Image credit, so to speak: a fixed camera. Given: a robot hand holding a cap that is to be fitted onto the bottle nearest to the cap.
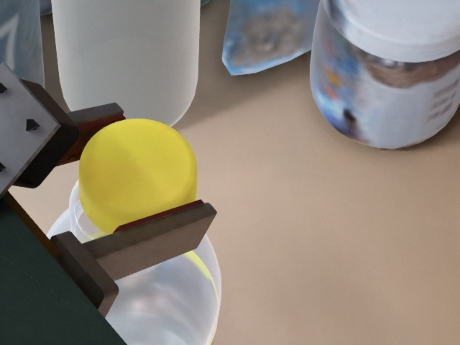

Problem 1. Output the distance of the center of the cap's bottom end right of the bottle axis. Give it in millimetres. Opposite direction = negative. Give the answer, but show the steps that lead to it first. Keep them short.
Leading end at [137, 191], bottle at [122, 204]
Gap along the axis ≈ 3.0 mm
Pushed straight on, it lands at [138, 195]
Its miss has a component of 15.5 px right
Scale that way ≈ 2.91 px/mm
Offset = 15.5 / 2.91 = 5.3 mm
Answer: 5.3
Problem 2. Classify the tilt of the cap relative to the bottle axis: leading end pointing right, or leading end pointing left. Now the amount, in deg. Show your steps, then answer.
Leading end at [137, 191]
10 mm back along its center line: [138, 175]
If it were straight, that would be at [137, 176]
The difference has a component of 0.7 px right
At about 2.97 px/mm, that's 0.7 / 2.97 = 0.2 mm
Its upper end leans asin(0.2 / 10) = 1° that way, so its leading end points left
Answer: left, 1°
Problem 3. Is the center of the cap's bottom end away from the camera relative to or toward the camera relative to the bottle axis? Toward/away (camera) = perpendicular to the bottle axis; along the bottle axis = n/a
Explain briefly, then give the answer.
Leading end at [137, 191], bottle at [122, 204]
Gap along the axis ≈ 3.0 mm
Pushed straight on, it lands at [138, 195]
Its miss has a component of 8.7 px away from the camera
Scale that way ≈ 2.53 px/mm
Offset = 8.7 / 2.53 = 3.4 mm
Answer: away
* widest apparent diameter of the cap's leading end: 118 px
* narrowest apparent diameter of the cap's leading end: 100 px
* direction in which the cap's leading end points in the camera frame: [-0.06, 0.53, 0.85]
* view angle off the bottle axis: 29°
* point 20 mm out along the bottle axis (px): [121, 175]
